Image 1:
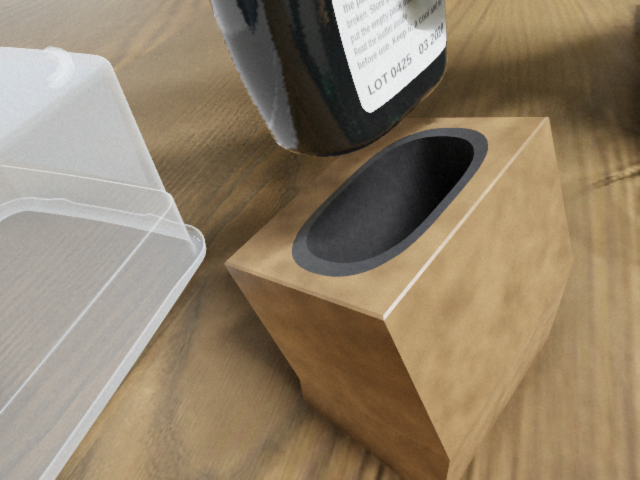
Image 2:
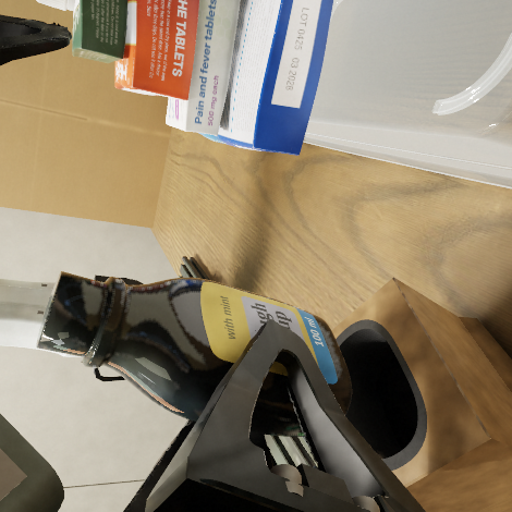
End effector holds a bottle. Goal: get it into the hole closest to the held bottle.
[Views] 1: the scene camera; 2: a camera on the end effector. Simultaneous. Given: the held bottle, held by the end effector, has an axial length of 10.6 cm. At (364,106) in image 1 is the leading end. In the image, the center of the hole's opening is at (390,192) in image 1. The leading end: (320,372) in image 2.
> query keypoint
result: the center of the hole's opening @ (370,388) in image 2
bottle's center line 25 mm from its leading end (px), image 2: (269,360)
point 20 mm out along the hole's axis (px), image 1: (366,130)
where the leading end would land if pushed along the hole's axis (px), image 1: (397,195)

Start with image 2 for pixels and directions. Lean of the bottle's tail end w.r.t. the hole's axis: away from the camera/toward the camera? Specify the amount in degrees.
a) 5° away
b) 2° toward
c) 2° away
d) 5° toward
a

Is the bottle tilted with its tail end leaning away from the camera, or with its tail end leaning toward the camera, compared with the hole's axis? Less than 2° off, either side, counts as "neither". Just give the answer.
away
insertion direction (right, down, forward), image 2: [0.78, 0.41, 0.47]
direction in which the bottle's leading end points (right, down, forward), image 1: [0.27, 0.74, 0.62]
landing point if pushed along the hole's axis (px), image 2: (364,390)
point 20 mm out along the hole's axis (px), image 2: (338,375)

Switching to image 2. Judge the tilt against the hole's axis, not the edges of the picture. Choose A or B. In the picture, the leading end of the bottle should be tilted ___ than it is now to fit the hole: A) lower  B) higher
A
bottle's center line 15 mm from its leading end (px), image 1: (349,47)

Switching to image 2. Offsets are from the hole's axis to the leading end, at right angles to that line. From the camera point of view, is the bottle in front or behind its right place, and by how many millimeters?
Behind, 2.5 mm

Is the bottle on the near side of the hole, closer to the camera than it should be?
No
